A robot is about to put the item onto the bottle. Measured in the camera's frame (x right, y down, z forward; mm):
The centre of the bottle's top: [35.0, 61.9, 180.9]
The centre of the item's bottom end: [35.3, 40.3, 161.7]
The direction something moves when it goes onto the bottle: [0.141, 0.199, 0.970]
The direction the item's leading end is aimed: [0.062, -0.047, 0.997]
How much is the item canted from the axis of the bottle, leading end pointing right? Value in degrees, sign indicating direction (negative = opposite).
-4
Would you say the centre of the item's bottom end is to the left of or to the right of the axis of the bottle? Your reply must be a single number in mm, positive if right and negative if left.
3.5
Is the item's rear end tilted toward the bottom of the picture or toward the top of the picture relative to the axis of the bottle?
Down
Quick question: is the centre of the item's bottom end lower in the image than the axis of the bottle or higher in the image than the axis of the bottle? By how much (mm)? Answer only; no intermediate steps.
Higher, 17.3 mm
